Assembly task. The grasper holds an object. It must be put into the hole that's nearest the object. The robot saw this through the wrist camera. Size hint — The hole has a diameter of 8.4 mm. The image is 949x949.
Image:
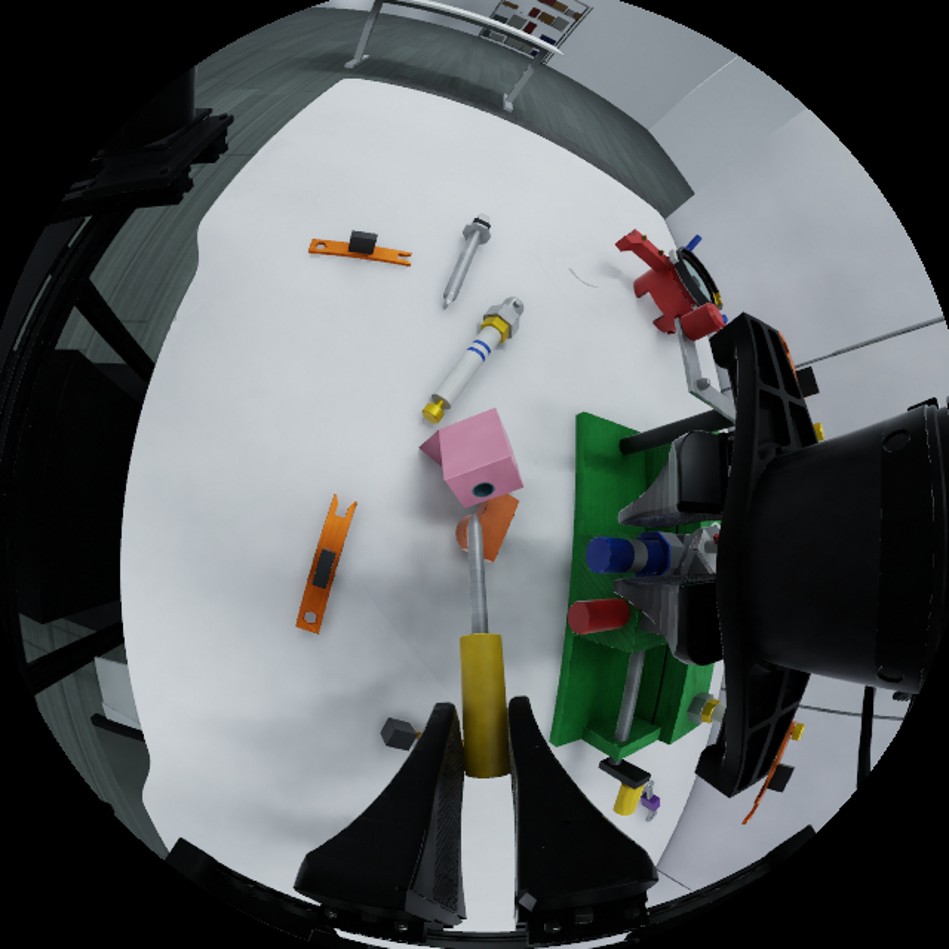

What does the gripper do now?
Swing the object's tail end 5.9° right and 3.2° toward the camera, pivoting on its leading end. Shift the object 6.1 mm right and 4.4 mm toward the camera. Then push it straight in.
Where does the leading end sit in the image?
(473, 515)
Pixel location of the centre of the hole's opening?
(483, 490)
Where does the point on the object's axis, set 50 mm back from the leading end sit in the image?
(480, 634)
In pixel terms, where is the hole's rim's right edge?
(493, 488)
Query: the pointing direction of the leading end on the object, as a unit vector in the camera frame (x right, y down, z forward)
[-0.05, -0.79, 0.62]
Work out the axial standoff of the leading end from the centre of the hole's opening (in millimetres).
9.3 mm
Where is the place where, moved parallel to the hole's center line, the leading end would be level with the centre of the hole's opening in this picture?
(470, 498)
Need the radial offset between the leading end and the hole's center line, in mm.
7.5 mm
